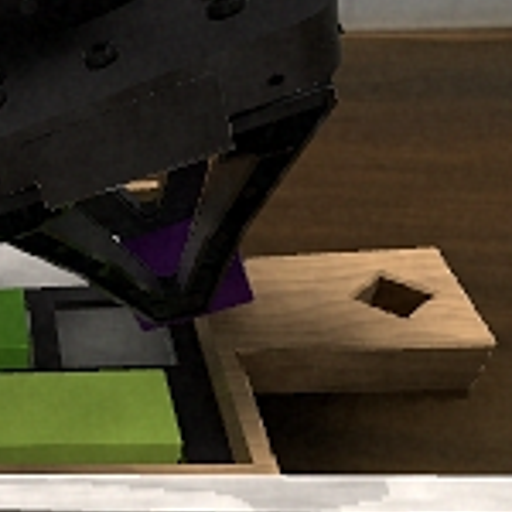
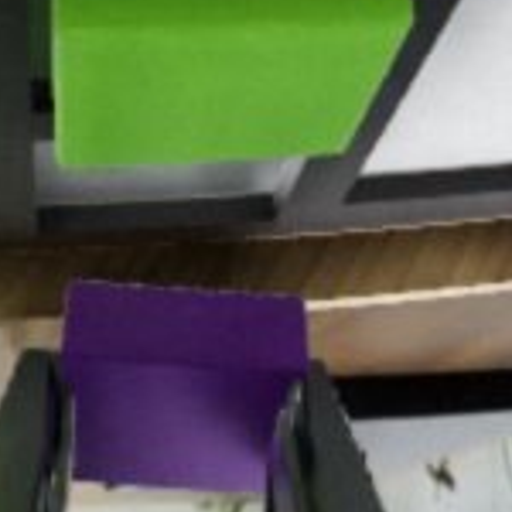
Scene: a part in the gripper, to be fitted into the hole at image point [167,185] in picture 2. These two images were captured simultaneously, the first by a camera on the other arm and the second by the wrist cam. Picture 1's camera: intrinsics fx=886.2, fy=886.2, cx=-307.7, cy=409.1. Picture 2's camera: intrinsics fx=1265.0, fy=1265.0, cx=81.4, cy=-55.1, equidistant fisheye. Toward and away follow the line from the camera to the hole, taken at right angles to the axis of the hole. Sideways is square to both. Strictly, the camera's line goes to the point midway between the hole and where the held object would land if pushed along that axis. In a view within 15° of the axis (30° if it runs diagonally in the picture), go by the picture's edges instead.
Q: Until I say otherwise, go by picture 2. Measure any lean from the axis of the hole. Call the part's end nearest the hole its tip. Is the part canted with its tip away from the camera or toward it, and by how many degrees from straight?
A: Tip away from the camera, 25°
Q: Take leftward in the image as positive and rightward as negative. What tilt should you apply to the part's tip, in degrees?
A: 5°
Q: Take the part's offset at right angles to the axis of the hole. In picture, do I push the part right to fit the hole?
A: Yes
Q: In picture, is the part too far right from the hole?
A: No
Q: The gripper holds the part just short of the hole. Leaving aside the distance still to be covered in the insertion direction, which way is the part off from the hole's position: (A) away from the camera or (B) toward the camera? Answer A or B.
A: A
